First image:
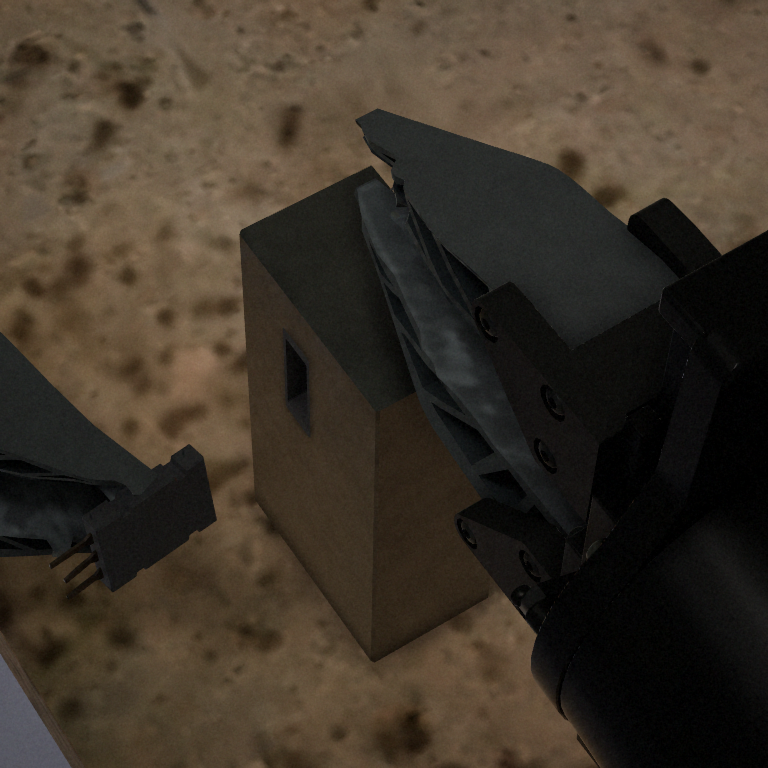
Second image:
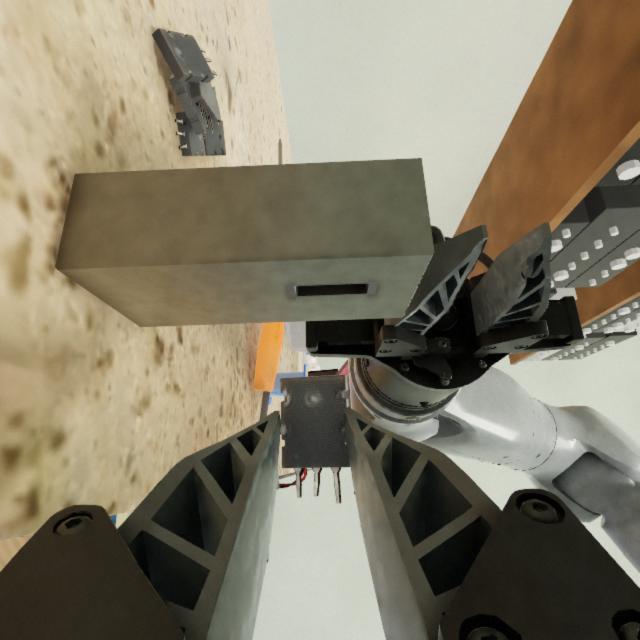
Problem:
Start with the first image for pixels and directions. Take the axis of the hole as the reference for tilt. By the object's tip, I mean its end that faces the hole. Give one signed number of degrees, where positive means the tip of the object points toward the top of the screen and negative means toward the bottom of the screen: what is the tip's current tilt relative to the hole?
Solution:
6
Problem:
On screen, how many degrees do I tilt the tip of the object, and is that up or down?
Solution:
6°, down
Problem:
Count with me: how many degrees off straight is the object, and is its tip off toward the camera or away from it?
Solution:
4 degrees, away from the camera.
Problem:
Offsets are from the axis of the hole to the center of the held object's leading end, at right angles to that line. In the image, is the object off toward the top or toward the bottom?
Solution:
Bottom
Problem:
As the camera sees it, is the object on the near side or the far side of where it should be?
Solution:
the far side
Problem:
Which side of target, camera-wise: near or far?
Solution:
Far.
